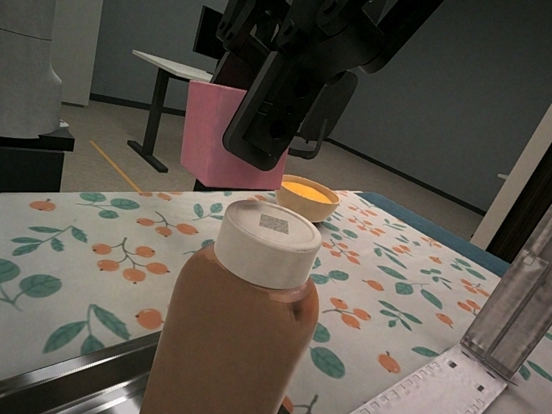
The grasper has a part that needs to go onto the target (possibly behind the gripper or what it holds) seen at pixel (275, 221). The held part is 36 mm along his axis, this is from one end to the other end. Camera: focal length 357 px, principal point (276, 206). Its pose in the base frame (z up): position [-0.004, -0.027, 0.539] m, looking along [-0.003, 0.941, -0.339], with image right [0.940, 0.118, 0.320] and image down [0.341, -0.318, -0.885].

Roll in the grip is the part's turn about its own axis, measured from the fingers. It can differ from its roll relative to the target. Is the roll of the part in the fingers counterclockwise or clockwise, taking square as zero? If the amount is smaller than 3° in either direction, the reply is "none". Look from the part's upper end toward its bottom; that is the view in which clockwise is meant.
none
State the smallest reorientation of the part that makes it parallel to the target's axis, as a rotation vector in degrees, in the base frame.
[3, 8, 0]
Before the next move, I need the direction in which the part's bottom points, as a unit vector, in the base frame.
[0.14, -0.06, -0.99]
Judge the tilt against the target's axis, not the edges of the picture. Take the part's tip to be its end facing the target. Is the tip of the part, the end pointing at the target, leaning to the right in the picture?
Yes
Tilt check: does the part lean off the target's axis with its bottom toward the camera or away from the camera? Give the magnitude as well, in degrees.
Toward, 4°
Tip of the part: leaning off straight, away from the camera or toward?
Toward
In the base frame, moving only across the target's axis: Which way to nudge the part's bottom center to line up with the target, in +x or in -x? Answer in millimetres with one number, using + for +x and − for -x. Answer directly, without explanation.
26
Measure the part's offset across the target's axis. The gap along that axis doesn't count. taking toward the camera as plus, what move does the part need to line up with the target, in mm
+15 mm
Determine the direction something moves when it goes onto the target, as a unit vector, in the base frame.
[0.00, 0.00, -1.00]
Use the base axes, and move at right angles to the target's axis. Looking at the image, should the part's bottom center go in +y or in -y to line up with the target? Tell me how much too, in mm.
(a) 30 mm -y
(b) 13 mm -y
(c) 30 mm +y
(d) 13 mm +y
b
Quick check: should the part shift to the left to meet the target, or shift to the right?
It should shift to the right.
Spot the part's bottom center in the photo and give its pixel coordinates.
(228, 176)
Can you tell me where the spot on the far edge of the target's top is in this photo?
(277, 204)
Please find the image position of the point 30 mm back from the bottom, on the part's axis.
(239, 105)
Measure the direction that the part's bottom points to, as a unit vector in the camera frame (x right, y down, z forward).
[-0.19, 0.94, 0.28]
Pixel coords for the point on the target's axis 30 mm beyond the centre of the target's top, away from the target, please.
(301, 151)
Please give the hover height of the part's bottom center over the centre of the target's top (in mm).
7 mm
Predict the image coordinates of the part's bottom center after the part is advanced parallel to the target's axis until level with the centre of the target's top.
(224, 190)
